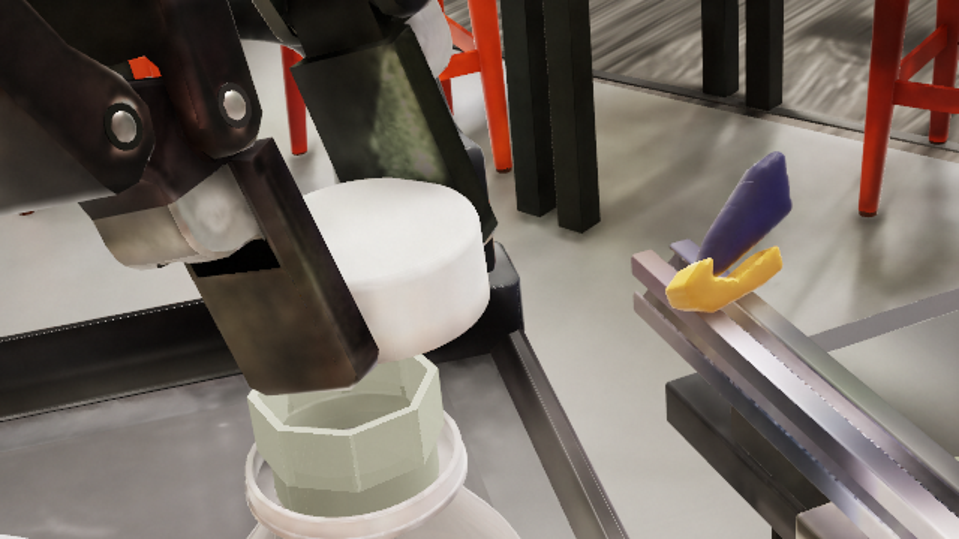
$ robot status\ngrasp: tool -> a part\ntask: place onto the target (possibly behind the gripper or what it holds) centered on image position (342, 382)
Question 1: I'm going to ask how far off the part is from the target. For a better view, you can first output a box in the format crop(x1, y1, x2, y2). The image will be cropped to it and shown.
crop(150, 29, 660, 539)
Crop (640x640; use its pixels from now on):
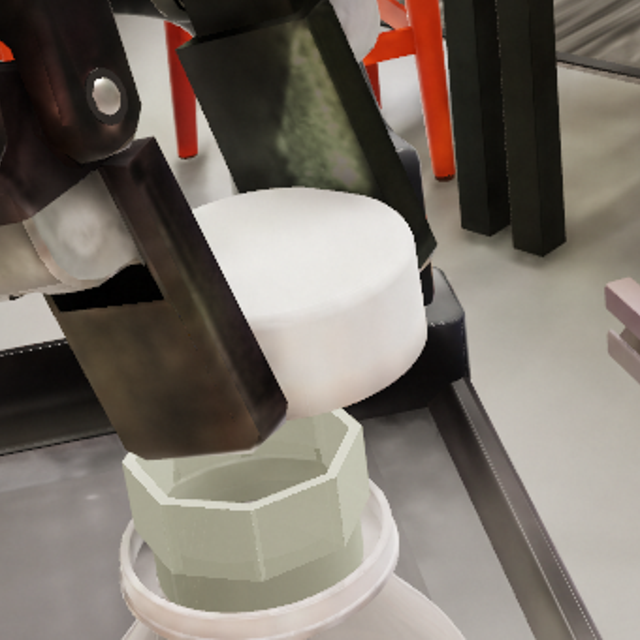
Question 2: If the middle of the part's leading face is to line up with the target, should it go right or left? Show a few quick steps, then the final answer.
Lower end at [287, 345], target at [242, 443]
Gap along the axis ≈ 8.6 mm
Pushed straight on, it lands at [295, 404]
Its miss has a component of 58.7 px right
Scale that way ≈ 8.15 px/mm
Offset = 58.7 / 8.15 = 7.2 mm
Answer: Left
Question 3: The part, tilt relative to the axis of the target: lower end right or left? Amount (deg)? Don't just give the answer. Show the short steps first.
Lower end at [287, 345]
10 mm back along its center line: [276, 275]
If it were straight, that would be at [276, 274]
The difference has a component of 0.9 px left
At about 8.34 px/mm, that's 0.9 / 8.34 = 0.1 mm
Its tail end leans asin(0.1 / 10) = 1° that way, so its lower end points right
Answer: 1 degree right
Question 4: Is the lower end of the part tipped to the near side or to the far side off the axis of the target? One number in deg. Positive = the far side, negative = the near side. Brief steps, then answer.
If it were straight, the part would be seen about 60° from end-on
It's seen about 59° from end-on
Its tail end leans 60 - 59 = 1° to the near side, so its lower end points to the far side
Answer: 1
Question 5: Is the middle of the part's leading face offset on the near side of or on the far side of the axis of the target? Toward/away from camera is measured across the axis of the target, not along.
Far side
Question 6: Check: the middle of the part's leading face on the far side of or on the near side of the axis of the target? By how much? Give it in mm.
7.0 mm to the far side
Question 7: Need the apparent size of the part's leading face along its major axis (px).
283
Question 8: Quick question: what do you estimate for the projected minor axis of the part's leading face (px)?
143
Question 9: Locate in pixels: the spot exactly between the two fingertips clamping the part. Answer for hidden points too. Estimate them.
[298, 361]
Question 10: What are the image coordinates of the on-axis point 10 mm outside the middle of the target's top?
[230, 373]
